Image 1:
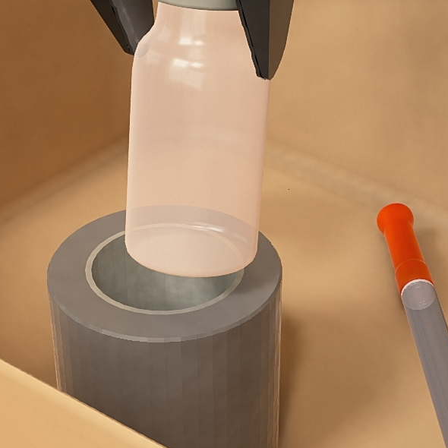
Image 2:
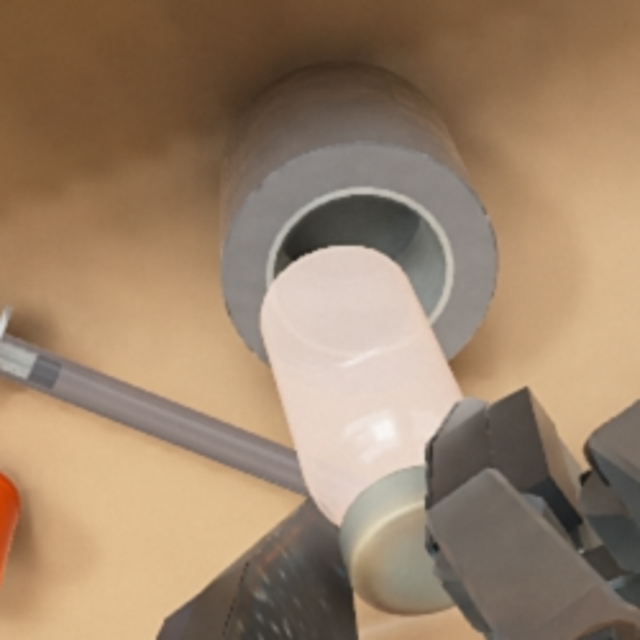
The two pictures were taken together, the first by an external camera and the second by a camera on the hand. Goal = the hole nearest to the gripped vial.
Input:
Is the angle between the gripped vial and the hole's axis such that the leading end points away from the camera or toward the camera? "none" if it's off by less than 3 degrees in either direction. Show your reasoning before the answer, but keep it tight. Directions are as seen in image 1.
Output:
Leading end at (190, 254)
30 mm back along its center line: (200, 88)
If it were straight, that would be at (187, 103)
The difference has a component of 18.3 px away from the camera
At about 2.87 px/mm, that's 18.3 / 2.87 = 6.4 mm
Its back end leans asin(6.4 / 30) = 12° that way, so its leading end points toward the camera
Final answer: Toward
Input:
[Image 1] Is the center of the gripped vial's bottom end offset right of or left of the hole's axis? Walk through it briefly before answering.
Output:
Leading end at (190, 254), hole at (165, 266)
Gap along the axis ≈ 4.0 mm
Pushed straight in, it lands at (191, 273)
Its miss has a component of 25.9 px right
Scale that way ≈ 5.63 px/mm
Offset = 25.9 / 5.63 = 4.6 mm
Final answer: Right
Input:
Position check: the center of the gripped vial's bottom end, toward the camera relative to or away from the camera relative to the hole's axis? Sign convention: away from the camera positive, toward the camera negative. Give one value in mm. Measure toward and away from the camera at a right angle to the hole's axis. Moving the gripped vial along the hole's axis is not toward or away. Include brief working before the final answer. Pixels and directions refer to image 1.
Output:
Image 1: leading end at (190, 254), hole at (165, 266)
Image 2: leading end at (334, 305), hole at (360, 275)
Let g be the gap along the axis, d the offset away from image 1's camera, and s the offset to the right in image 1
s ≈ 4.6 mm
In image 1 it looks 2.0 mm out along the axis: 0.82 g + 0.58 d - 0.01 s = 2.0
In image 2 it looks -4.7 mm across the axis (right is positive): 0.76 d - 0.65 s = -4.7
Solving: g = 4.1 mm, d = -2.3 mm
Final answer: -2.3
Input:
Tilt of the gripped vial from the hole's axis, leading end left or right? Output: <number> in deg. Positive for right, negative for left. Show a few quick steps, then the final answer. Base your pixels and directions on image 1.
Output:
Leading end at (190, 254)
30 mm back along its center line: (200, 88)
If it were straight, that would be at (187, 103)
The difference has a component of 14.6 px right
At about 6.07 px/mm, that's 14.6 / 6.07 = 2.4 mm
Its back end leans asin(2.4 / 30) = 5° that way, so its leading end points left
Final answer: -5
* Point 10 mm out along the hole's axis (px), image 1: (163, 219)
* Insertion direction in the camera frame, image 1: [-0.02, 0.81, 0.58]
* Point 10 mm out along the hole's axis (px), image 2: (366, 304)
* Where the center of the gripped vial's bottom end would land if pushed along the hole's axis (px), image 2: (332, 293)
